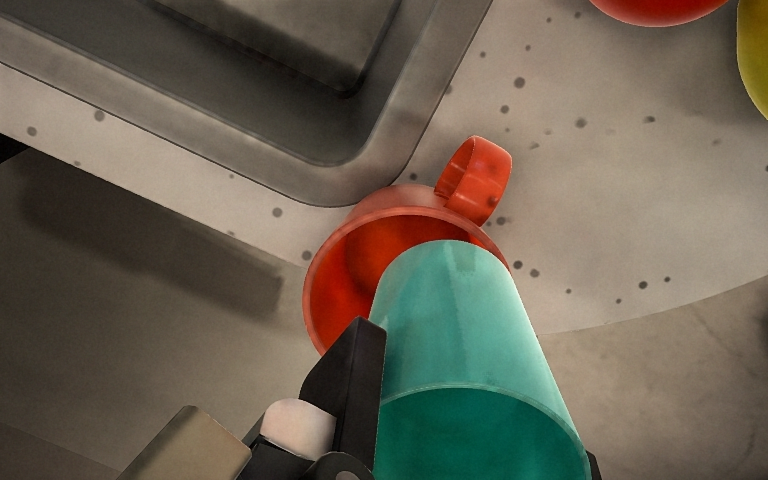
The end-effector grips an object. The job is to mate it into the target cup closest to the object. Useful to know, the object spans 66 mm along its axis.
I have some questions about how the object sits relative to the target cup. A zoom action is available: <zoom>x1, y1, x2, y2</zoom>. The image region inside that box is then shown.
<zoom>220, 50, 650, 480</zoom>
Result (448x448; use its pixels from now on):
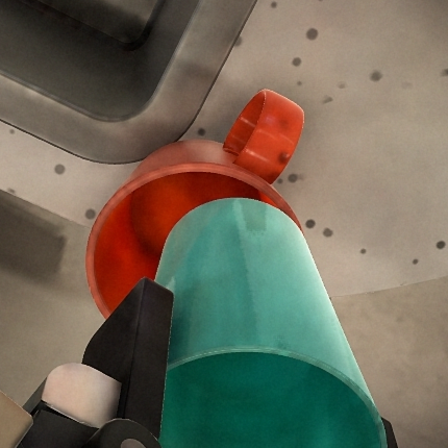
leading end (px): (235, 260)
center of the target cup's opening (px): (196, 268)
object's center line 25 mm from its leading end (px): (238, 320)
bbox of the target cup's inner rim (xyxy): [94, 172, 300, 356]
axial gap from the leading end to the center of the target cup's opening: 5.1 mm
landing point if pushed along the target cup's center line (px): (234, 251)

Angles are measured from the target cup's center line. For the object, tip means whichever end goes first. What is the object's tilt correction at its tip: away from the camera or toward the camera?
The tip needs 5° away from the camera.

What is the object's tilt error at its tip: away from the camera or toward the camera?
The tip is off by 5° toward the camera.

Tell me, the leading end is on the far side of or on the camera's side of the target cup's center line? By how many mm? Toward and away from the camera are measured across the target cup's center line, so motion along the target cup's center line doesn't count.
4.4 mm to the camera's side

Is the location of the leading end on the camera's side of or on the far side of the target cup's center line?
camera's side

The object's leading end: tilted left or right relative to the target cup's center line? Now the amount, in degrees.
1° right
